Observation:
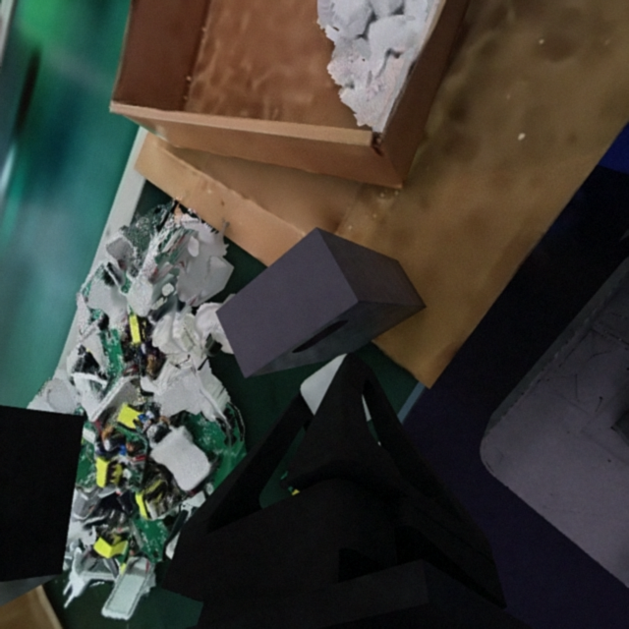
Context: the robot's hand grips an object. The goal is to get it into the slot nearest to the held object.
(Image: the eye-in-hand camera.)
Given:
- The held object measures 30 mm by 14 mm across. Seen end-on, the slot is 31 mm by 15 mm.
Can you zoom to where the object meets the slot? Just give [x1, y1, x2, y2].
[270, 280, 410, 420]
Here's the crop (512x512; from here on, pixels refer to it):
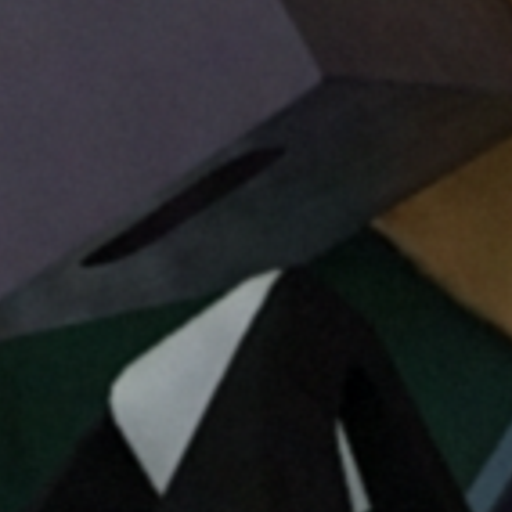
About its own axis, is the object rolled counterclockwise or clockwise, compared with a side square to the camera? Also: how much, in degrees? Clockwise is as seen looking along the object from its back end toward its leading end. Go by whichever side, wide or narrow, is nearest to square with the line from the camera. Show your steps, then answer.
Across its leading end, its midline runs from [117, 376] to [275, 263]
Square to the camera, that would run from [104, 378] to [283, 265]
So it's rolled about 25° counterclockwise
Answer: 25° counterclockwise
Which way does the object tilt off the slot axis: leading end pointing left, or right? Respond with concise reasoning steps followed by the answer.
Leading end at [194, 321]
10 mm back along its center line: [237, 390]
If it were straight, that would be at [231, 393]
The difference has a component of 6.8 px right
At about 8.08 px/mm, that's 6.8 / 8.08 = 0.8 mm
Its back end leans asin(0.8 / 10) = 5° that way, so its leading end points left
Answer: left
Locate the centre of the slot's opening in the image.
[181, 208]
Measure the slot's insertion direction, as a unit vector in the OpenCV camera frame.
[-0.45, -0.85, 0.26]
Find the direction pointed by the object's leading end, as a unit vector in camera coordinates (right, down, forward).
[-0.52, -0.81, 0.26]
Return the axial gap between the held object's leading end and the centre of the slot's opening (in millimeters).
13.7
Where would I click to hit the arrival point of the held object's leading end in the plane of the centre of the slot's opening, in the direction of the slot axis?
[145, 226]
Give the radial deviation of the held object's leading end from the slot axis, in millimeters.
5.1
